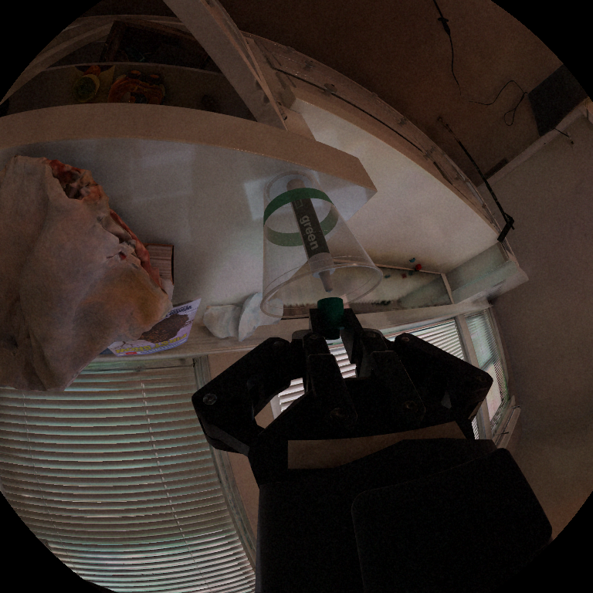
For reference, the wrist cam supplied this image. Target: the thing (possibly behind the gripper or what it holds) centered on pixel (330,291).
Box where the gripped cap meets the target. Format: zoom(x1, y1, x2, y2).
zoom(280, 270, 380, 370)
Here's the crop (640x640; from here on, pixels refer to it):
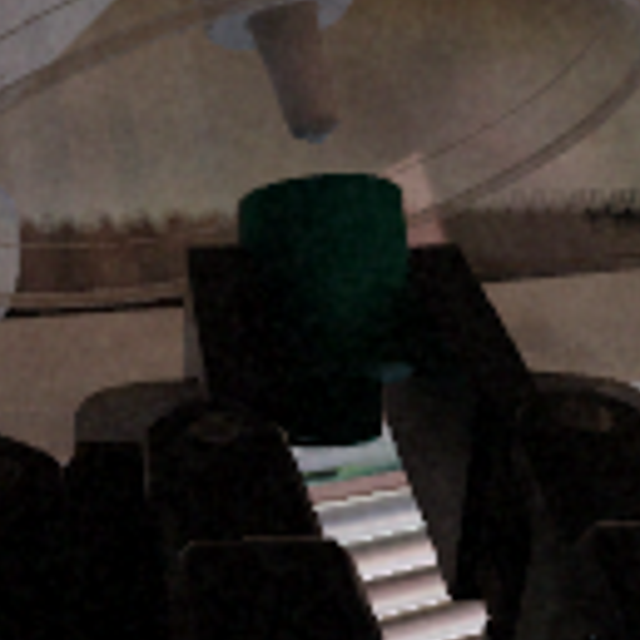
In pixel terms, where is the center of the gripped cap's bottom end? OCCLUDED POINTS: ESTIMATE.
(318, 194)
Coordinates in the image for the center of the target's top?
(319, 139)
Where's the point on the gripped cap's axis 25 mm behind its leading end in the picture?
(330, 421)
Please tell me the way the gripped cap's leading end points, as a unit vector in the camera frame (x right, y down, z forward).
[-0.02, -0.95, 0.31]
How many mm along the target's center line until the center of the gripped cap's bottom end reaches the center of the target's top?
6 mm
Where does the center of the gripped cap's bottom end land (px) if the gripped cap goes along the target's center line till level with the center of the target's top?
(303, 142)
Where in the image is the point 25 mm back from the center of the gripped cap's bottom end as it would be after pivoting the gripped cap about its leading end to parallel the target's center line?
(381, 413)
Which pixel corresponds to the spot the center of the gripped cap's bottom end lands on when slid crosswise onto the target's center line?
(334, 190)
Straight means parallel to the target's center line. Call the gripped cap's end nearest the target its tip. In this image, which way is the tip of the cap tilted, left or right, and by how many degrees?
Right, 12 degrees
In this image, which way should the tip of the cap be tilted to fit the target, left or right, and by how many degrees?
Left, 12 degrees
